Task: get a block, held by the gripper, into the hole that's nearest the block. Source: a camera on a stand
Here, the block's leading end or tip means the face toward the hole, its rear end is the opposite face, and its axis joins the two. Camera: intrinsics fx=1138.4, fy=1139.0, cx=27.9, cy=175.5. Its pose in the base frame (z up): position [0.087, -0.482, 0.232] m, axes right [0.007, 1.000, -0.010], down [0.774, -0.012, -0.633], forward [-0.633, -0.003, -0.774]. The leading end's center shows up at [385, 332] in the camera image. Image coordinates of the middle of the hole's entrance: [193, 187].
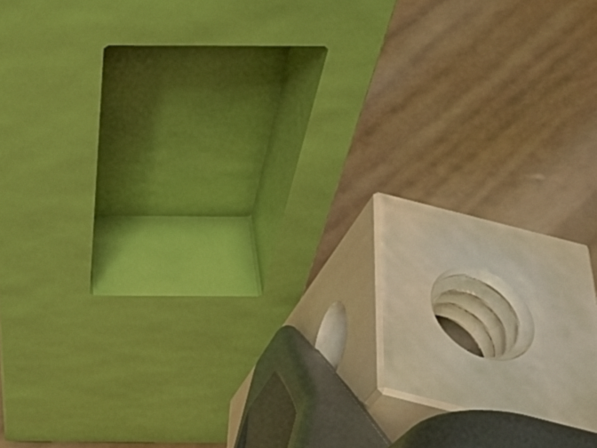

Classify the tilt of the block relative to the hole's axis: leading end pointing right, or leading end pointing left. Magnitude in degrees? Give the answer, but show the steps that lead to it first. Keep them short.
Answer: Leading end at [385, 332]
10 mm back along its center line: [387, 389]
If it were straight, that would be at [398, 391]
The difference has a component of 10.9 px left
At about 7.12 px/mm, that's 10.9 / 7.12 = 1.5 mm
Its rear end leans asin(1.5 / 10) = 9° that way, so its leading end points right
=> Right, 9°

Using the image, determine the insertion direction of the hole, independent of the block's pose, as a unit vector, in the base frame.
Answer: [-1.00, 0.02, 0.00]

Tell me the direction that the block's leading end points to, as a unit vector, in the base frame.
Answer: [-0.98, 0.18, -0.01]

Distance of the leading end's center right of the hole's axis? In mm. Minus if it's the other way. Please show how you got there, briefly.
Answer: Leading end at [385, 332], hole at [193, 187]
Gap along the axis ≈ 22.1 mm
Pushed straight in, it lands at [360, 215]
Its miss has a component of 161.1 px right
Scale that way ≈ 6.33 px/mm
Offset = 161.1 / 6.33 = 25.5 mm
=> 25.5

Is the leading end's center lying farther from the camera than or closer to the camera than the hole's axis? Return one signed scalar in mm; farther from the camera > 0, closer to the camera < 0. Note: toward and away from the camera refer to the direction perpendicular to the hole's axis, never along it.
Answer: 13.9

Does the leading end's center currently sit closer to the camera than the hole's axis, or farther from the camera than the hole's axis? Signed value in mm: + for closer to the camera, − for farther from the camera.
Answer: -13.9

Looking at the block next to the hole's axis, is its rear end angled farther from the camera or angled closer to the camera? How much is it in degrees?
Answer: Closer, 3°

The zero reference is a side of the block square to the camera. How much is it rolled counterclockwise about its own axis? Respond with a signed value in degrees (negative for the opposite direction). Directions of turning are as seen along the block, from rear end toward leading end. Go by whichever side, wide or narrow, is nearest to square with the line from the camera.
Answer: -24

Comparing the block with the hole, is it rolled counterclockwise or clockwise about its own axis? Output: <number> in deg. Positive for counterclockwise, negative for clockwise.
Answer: -11

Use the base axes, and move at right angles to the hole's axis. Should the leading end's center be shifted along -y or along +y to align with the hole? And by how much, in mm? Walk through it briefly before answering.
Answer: Move right ≈ -25.4 mm, along [0.02, 0.97, 0.25]
Move farther from the camera ≈ -13.9 mm, along [0.01, 0.25, -0.97]
y: -25.4 × 0.97 + -13.9 × 0.25 = -28.1 mm
=> -y, 28.1 mm

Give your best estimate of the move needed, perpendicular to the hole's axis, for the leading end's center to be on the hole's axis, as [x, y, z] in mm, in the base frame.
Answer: [-0.6, -28.1, 7.1]

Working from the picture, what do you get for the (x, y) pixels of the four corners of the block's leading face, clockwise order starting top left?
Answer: [375, 188], [590, 243], [393, 440], [229, 399]

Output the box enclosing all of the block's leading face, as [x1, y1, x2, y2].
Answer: [229, 188, 590, 440]

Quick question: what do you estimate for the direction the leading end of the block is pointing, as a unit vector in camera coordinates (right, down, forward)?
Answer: [0.17, -0.76, 0.63]

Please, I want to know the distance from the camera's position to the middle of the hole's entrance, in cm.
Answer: 18.3 cm
